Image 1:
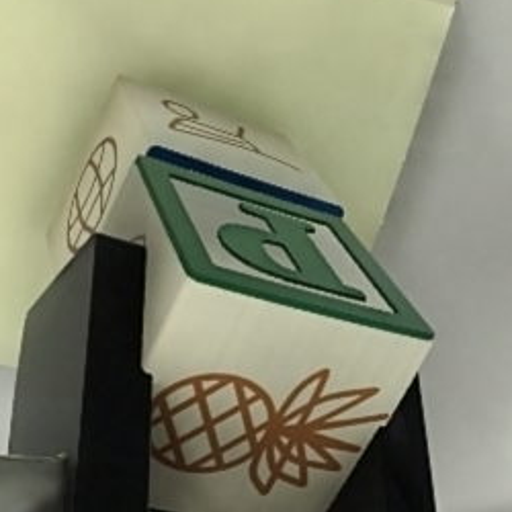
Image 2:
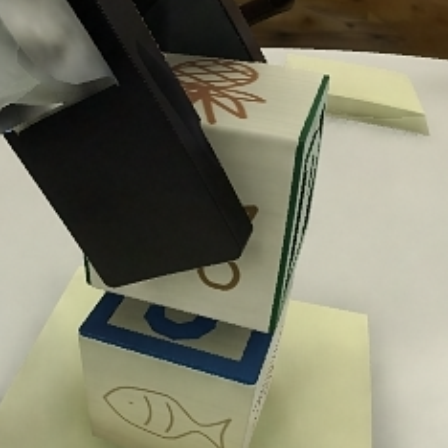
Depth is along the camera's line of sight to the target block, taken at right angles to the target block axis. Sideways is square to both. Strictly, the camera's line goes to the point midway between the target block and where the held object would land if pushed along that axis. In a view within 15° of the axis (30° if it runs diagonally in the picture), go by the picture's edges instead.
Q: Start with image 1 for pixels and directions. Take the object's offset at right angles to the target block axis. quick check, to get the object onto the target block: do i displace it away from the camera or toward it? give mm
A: away from the camera, 3.1 mm

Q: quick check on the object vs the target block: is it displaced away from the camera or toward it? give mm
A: toward the camera, 3.1 mm

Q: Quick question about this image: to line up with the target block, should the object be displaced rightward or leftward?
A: It should be displaced rightward.

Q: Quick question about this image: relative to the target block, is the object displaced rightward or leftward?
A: It's displaced leftward.

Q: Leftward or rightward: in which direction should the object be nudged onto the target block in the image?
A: Rightward
